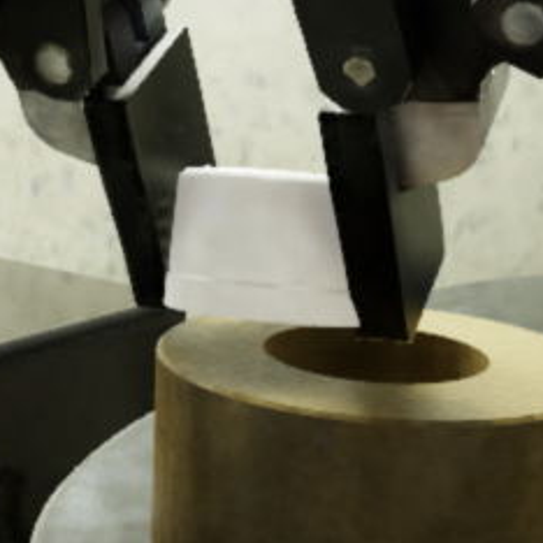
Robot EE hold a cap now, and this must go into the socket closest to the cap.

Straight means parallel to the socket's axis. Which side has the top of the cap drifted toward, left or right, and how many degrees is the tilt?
Right, 2°
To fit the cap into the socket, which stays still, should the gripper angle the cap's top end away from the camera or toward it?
Angle the top end 10 degrees toward the camera.
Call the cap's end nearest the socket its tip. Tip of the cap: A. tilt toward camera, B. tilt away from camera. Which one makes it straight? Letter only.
B
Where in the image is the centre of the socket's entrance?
(374, 351)
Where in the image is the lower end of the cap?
(266, 315)
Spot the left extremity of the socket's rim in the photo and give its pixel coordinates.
(263, 344)
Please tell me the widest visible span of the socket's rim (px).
227
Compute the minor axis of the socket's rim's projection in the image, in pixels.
57
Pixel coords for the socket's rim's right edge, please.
(489, 359)
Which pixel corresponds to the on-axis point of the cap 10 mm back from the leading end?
(272, 244)
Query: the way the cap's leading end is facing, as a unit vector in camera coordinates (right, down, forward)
[-0.09, 1.00, 0.01]
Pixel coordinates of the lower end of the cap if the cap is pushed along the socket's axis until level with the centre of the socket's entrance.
(264, 344)
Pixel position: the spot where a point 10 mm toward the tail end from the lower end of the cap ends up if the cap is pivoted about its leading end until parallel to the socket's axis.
(269, 245)
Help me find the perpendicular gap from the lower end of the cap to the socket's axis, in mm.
15
